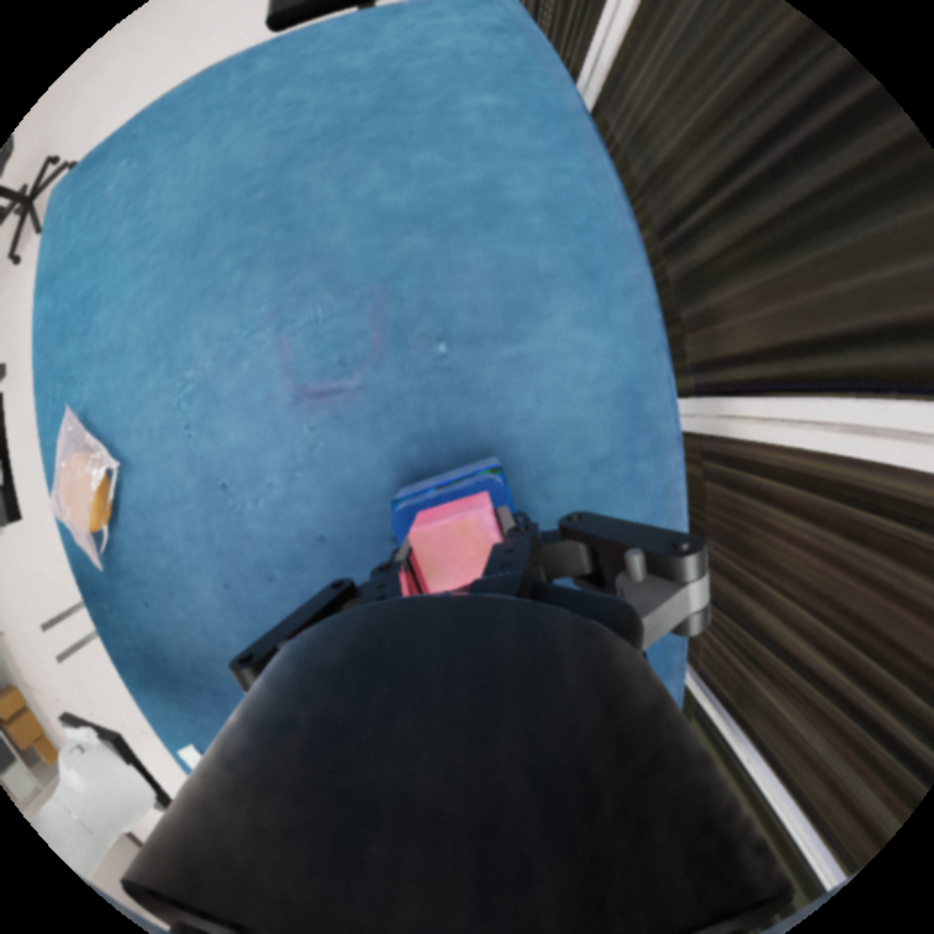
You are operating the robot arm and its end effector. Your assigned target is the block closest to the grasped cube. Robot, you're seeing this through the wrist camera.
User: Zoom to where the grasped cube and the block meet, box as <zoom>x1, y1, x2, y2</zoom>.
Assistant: <zoom>280, 390, 610, 720</zoom>
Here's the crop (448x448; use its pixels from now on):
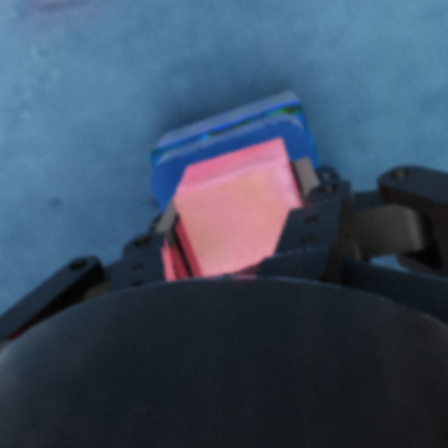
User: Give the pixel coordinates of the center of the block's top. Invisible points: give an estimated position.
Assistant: [248, 217]
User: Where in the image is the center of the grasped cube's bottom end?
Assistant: [248, 196]
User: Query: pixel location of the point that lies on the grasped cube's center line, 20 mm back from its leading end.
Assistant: [248, 216]
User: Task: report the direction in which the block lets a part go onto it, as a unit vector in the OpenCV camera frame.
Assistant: [0.01, -0.15, 0.99]
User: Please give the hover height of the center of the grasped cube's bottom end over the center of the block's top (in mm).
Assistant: 2 mm
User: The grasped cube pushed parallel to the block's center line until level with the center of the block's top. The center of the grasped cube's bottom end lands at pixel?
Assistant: [248, 194]
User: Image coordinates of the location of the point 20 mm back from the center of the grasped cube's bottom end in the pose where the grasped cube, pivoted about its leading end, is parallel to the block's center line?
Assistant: [247, 216]
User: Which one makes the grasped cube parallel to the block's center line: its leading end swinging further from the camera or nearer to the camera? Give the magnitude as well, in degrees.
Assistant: 0 degrees
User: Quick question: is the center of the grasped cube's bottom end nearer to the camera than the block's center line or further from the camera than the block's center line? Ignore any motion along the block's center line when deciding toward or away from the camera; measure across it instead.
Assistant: Nearer
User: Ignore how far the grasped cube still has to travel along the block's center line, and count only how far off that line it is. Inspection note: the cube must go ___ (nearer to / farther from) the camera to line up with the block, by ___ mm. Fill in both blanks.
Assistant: Farther from, 9 mm
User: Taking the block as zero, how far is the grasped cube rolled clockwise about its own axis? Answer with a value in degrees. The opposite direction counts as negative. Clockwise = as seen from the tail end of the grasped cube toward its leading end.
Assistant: +2
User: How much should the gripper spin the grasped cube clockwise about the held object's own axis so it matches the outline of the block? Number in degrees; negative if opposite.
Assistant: -2
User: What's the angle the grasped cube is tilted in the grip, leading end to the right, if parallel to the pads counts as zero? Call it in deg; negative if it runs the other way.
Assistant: 0
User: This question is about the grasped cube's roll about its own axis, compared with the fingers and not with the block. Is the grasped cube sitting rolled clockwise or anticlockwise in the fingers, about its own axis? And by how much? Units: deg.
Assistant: 0 degrees
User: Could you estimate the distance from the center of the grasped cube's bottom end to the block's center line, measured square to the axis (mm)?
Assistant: 9 mm
